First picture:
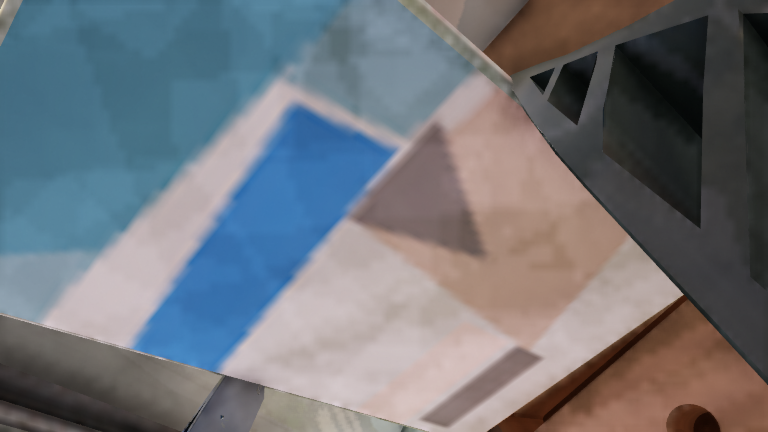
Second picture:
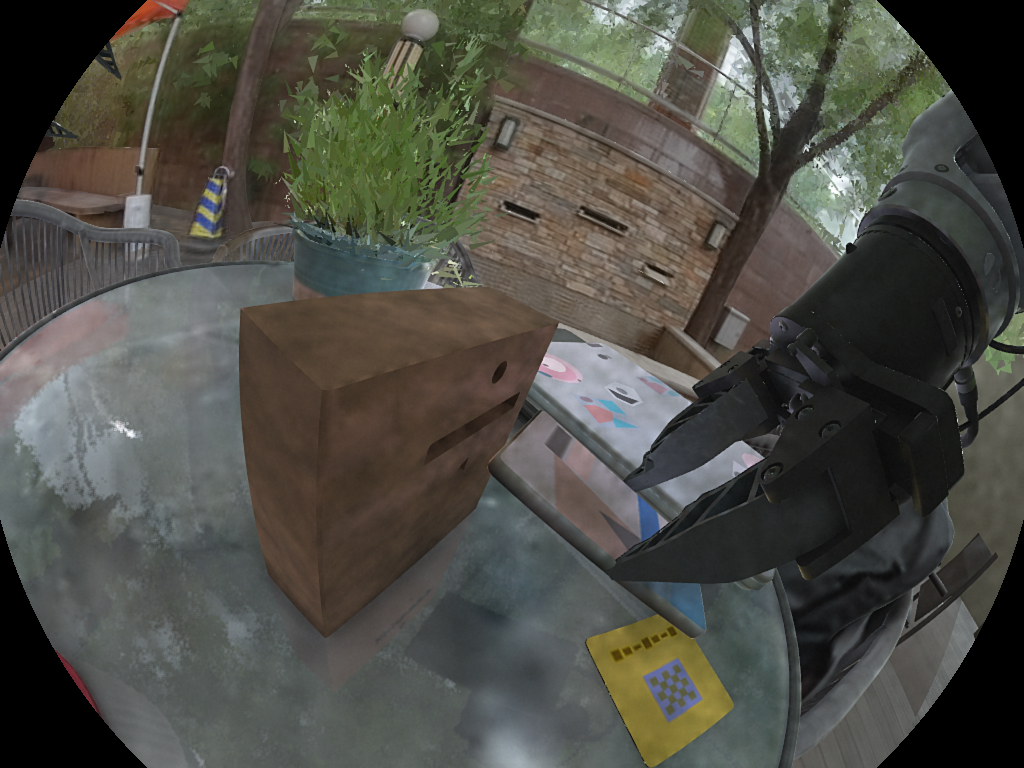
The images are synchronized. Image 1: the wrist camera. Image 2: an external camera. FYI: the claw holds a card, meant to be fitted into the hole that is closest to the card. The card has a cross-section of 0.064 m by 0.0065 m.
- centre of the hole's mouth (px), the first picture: x=607, y=338
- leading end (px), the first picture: x=574, y=355
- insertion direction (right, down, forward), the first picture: [0.59, 0.31, 0.74]
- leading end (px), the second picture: x=517, y=432
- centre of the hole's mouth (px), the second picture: x=479, y=422
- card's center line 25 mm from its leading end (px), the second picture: x=564, y=474
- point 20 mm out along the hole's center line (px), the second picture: x=521, y=450
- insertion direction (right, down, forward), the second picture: [-0.82, -0.49, 0.30]
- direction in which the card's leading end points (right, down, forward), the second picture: [-0.74, -0.67, 0.12]
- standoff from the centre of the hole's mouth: 14.2 mm
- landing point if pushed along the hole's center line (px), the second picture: x=488, y=413
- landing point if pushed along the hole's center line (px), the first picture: x=595, y=363

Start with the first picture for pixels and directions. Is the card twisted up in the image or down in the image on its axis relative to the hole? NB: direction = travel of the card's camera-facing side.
down

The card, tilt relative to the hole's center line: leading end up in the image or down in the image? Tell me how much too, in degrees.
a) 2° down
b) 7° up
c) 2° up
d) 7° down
a

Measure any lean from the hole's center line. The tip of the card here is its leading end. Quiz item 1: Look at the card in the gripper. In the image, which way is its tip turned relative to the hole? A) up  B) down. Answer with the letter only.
B

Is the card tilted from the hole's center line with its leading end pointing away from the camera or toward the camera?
toward

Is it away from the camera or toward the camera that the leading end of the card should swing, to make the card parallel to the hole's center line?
away

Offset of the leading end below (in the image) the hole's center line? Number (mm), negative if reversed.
+6.2

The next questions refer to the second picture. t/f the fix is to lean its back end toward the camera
true
